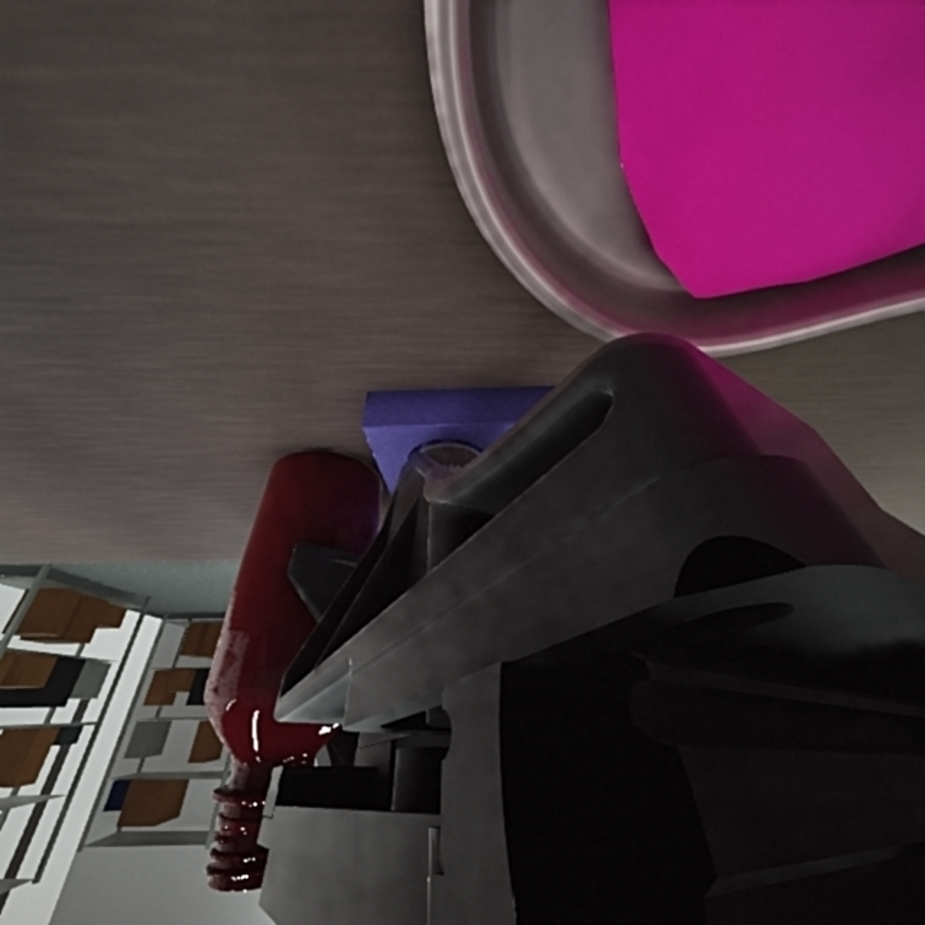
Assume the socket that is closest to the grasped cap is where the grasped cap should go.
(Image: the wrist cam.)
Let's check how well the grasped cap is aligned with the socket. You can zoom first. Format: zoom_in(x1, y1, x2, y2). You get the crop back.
zoom_in(390, 370, 540, 520)
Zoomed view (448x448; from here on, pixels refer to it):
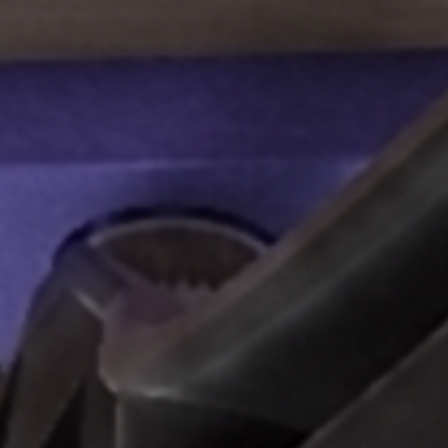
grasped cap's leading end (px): [171, 296]
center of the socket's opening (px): [171, 272]
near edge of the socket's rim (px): [172, 204]
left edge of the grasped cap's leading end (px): [52, 297]
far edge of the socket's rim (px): [171, 330]
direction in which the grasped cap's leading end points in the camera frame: [-0.04, -0.77, 0.64]
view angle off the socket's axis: 58 degrees
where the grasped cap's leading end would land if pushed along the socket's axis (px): [171, 270]
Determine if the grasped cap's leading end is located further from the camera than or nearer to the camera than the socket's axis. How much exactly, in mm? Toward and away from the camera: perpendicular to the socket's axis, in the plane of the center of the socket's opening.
1 mm nearer
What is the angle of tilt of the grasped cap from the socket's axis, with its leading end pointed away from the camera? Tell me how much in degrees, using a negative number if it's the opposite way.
8
